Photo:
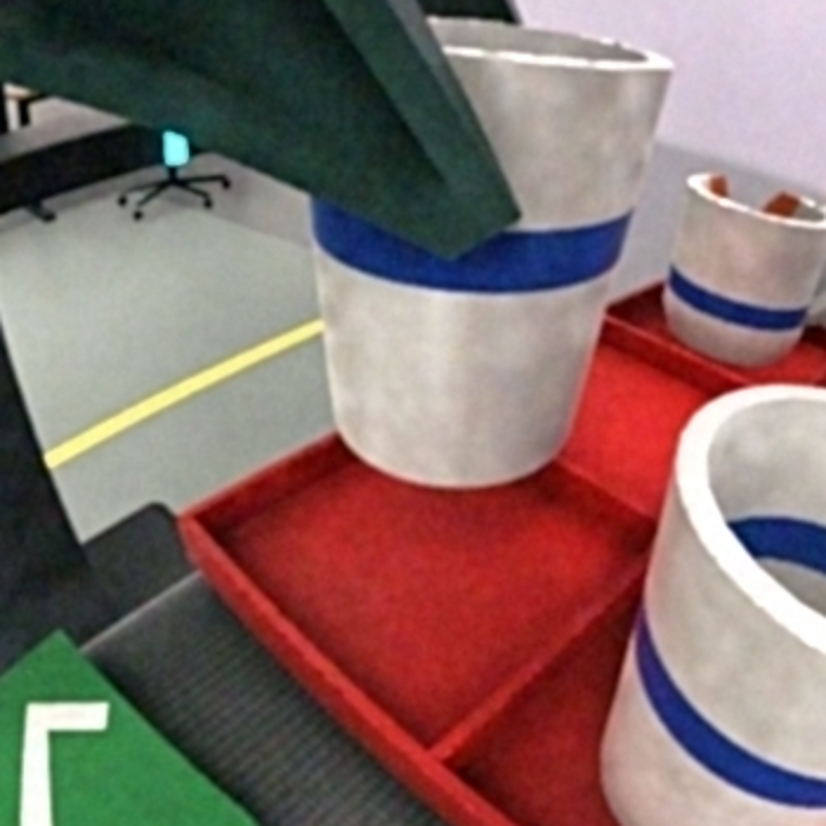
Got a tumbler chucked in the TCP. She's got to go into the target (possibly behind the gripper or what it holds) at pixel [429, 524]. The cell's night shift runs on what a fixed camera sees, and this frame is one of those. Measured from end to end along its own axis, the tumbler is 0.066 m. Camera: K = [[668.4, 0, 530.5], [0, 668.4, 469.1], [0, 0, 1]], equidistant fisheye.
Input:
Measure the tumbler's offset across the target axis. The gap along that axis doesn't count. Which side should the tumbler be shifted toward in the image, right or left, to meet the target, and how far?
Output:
Left, 4 mm
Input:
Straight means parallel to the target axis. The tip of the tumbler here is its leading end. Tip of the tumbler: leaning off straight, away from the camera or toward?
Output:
Away
